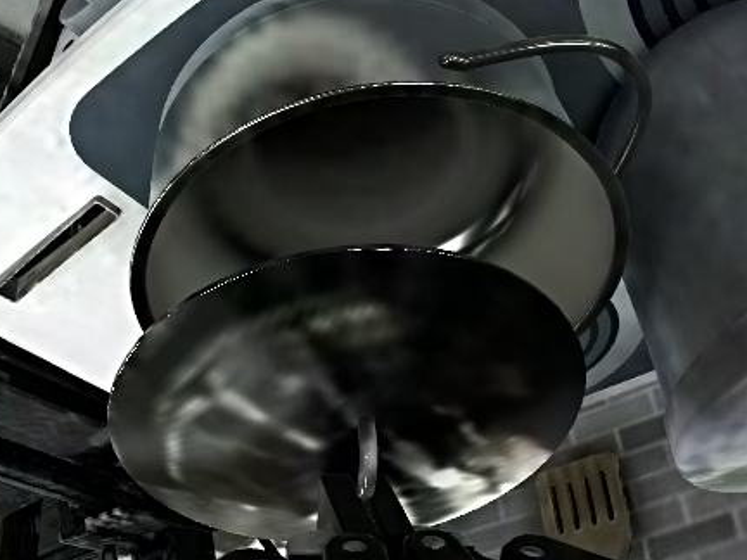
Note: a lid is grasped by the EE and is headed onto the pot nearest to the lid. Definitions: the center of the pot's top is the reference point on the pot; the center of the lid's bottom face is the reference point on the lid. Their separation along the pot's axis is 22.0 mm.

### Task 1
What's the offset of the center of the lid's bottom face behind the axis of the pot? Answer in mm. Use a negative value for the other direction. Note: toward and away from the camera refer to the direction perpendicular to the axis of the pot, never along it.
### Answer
22
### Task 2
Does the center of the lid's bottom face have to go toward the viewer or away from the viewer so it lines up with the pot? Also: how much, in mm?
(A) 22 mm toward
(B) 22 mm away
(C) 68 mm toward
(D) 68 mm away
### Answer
A
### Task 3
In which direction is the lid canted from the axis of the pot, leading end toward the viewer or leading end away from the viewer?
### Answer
away
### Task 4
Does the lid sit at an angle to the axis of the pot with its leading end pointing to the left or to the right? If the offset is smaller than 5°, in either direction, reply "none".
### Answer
none
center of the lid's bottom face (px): (351, 431)
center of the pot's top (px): (388, 298)
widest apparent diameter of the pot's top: 503 px
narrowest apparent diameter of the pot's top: 333 px
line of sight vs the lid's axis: 55°
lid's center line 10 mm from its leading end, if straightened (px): (355, 467)
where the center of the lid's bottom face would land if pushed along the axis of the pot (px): (343, 357)
